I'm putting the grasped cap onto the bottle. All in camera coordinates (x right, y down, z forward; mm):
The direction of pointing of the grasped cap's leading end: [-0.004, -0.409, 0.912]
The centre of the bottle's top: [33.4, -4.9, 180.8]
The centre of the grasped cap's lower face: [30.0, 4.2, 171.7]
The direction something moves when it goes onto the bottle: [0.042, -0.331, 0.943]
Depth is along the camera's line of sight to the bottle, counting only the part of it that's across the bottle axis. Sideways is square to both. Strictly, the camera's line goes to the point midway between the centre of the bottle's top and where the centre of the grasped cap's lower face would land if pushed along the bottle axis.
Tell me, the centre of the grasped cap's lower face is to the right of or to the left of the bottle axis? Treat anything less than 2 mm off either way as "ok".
Left
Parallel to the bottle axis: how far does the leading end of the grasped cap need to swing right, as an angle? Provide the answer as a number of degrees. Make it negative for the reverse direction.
1
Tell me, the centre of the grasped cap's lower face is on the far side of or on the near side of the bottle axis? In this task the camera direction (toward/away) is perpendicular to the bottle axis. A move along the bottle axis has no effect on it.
Far side
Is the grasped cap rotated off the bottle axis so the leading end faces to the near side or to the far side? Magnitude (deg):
5 deg to the near side
